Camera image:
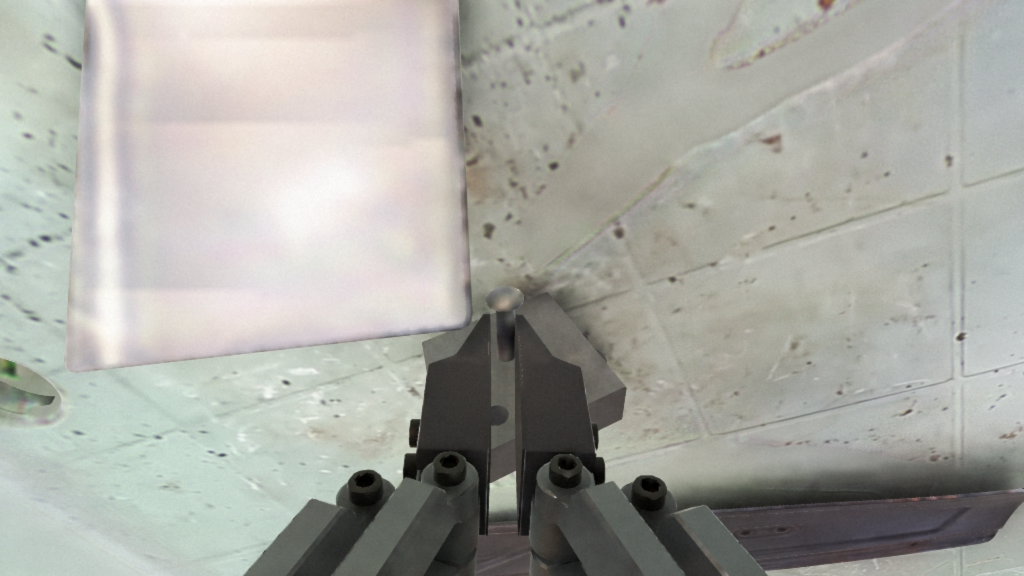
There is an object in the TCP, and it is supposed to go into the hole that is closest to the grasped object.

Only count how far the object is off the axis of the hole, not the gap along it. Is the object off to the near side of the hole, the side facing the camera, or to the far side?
near
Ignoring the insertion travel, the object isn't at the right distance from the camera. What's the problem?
It's too close to the camera.
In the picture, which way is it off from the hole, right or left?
right
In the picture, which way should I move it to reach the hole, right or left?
left
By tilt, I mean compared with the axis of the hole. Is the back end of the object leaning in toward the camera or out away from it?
away
